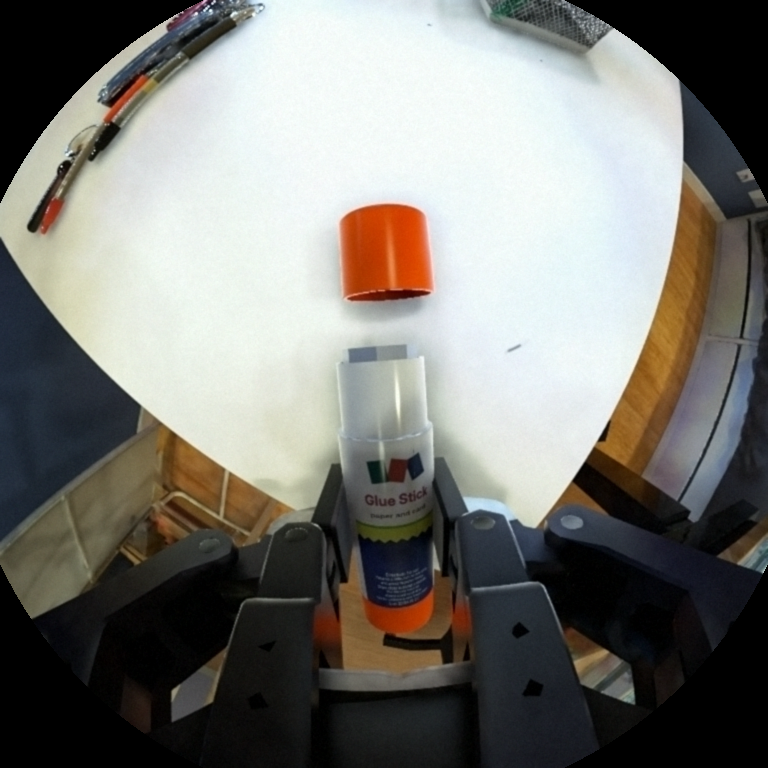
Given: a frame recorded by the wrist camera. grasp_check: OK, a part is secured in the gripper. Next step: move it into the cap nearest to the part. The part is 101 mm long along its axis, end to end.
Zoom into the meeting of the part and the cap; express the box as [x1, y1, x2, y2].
[150, 160, 590, 600]
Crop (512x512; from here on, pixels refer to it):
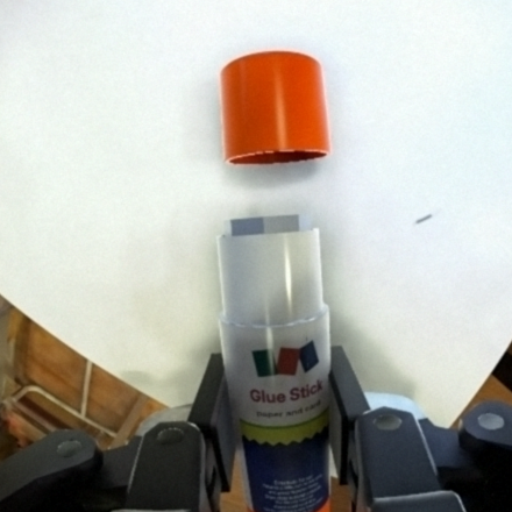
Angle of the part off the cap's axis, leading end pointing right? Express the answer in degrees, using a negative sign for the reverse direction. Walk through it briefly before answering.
Leading end at [266, 217]
50 mm back along its center line: [280, 404]
If it were straight, that would be at [280, 398]
The difference has a component of 0.4 px left
At about 3.62 px/mm, that's 0.4 / 3.62 = 0.1 mm
Its rear end leans asin(0.1 / 50) = 0° that way
Answer: 0
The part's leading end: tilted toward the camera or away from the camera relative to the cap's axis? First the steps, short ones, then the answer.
If it were straight, the part would be seen about 93° from end-on
It's seen about 89° from end-on
Its rear end leans 93 - 89 = 4° toward the camera, so its leading end points away from the camera
Answer: away
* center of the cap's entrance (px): [277, 158]
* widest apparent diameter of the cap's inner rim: 99 px
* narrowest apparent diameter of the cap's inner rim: 12 px
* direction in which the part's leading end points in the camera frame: [-0.07, -0.99, -0.11]
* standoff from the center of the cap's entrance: 14.9 mm
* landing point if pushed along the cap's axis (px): [261, 155]
